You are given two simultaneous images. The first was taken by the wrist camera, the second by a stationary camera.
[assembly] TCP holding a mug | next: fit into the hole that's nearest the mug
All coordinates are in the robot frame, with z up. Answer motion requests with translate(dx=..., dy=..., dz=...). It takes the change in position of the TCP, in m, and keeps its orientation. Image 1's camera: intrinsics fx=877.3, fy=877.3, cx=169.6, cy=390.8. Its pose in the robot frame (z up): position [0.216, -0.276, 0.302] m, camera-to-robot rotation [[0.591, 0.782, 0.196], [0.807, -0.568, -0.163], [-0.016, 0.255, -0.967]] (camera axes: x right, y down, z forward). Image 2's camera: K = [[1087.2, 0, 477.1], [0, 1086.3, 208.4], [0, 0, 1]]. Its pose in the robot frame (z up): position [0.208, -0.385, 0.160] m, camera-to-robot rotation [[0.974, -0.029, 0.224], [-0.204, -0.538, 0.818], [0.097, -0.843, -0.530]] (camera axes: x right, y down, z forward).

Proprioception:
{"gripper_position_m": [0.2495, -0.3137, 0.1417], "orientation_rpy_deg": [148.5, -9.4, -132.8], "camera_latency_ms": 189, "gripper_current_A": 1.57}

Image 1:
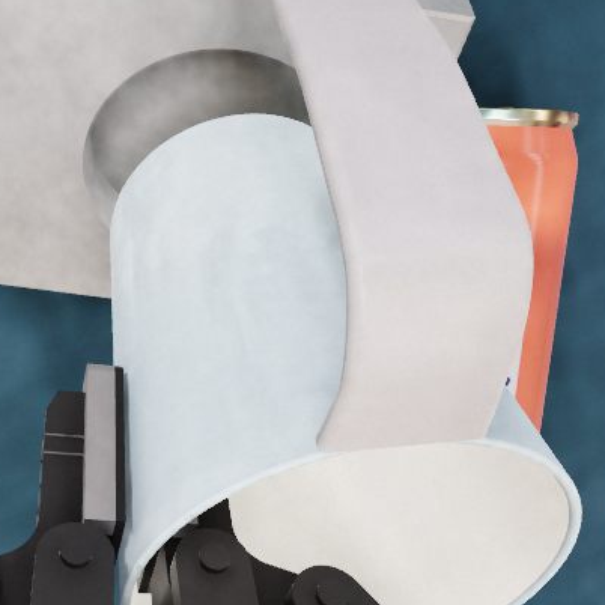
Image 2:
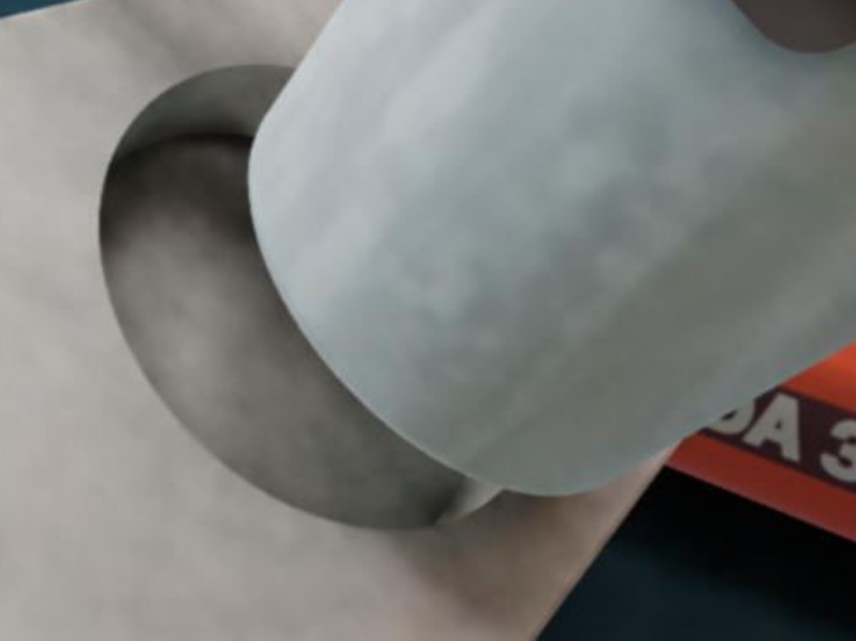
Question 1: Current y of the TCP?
-0.3137

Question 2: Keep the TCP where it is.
translate(dx=0.0000, dy=0.0000, dz=0.0000)

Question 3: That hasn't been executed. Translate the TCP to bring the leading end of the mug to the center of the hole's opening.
translate(dx=-0.0124, dy=0.0033, dz=-0.0008)

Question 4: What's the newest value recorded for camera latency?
189 ms
